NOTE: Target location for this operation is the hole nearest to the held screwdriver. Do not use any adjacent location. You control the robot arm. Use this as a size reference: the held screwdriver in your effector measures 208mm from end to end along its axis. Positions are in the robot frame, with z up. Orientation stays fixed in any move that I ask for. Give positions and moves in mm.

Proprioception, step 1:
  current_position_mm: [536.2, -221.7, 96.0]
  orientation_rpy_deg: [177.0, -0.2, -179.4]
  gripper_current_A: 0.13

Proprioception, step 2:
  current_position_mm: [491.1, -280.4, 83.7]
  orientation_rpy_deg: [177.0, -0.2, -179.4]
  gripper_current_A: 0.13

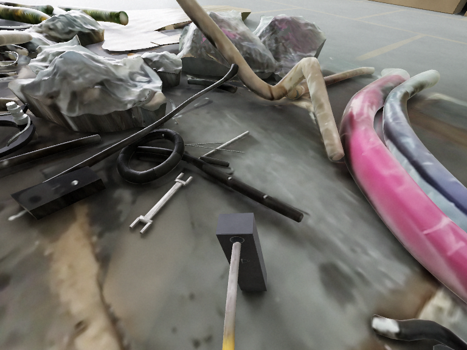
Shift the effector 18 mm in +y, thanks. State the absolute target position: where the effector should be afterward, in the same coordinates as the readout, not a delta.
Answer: [491.1, -262.4, 83.7]
